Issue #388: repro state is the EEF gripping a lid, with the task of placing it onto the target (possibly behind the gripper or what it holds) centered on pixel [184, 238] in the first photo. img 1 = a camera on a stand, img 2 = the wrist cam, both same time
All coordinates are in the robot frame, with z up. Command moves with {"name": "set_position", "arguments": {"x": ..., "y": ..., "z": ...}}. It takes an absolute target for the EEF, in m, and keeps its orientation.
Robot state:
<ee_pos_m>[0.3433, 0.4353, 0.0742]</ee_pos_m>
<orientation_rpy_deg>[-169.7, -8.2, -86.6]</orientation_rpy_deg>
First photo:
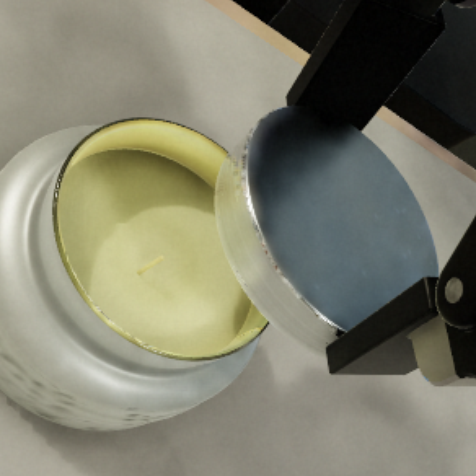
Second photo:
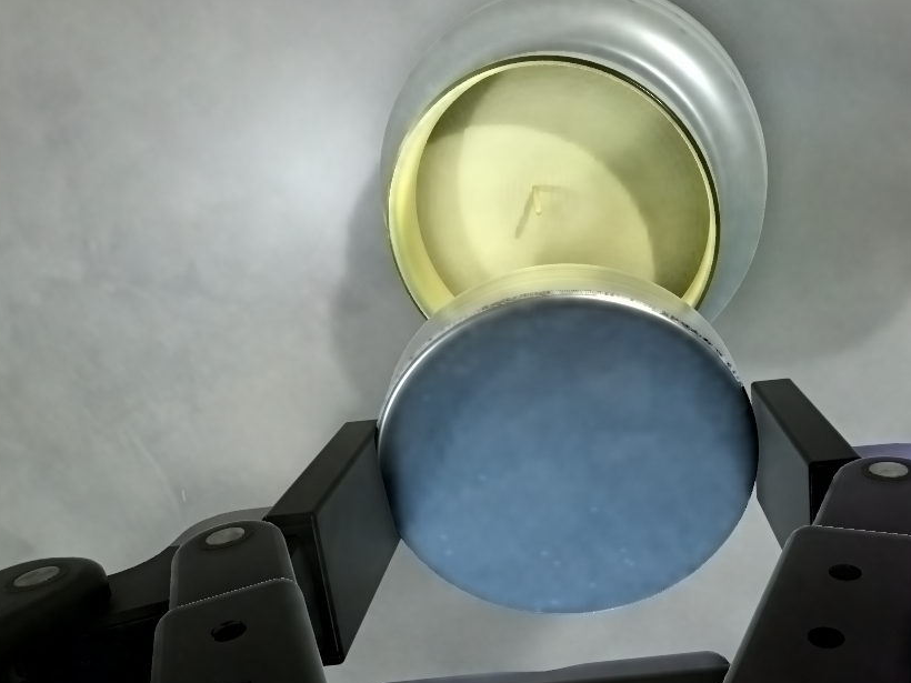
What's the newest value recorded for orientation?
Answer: [-169.7, -8.2, -86.6]
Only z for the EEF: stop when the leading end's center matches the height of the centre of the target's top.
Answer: {"name": "set_position", "arguments": {"x": 0.3433, "y": 0.4353, "z": 0.0632}}
